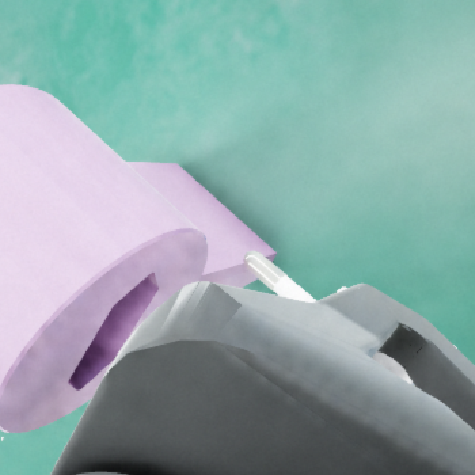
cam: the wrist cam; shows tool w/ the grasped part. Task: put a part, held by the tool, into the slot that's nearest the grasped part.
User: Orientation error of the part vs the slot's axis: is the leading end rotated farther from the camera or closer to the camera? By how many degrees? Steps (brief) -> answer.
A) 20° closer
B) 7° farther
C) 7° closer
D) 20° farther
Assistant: If it were straight, the part would be seen about 76° from end-on
It's seen about 69° from end-on
Its back end leans 76 - 69 = 7° closer to the camera, so its leading end points farther from the camera
Final answer: B
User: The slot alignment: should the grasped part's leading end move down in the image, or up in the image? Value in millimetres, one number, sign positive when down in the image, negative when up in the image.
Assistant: 22.9
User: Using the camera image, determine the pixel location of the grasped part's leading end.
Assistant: (227, 288)
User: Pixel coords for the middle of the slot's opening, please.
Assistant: (113, 335)
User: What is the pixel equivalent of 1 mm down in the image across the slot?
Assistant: 4.9
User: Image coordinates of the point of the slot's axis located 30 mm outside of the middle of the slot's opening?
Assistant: (216, 440)
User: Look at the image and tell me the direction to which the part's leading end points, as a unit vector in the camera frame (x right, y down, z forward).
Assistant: [-0.69, -0.65, 0.32]
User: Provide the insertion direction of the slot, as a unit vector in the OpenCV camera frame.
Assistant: [-0.71, -0.67, 0.21]
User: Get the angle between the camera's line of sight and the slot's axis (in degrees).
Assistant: 72
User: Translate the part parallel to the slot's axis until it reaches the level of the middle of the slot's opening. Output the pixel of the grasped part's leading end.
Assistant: (189, 253)
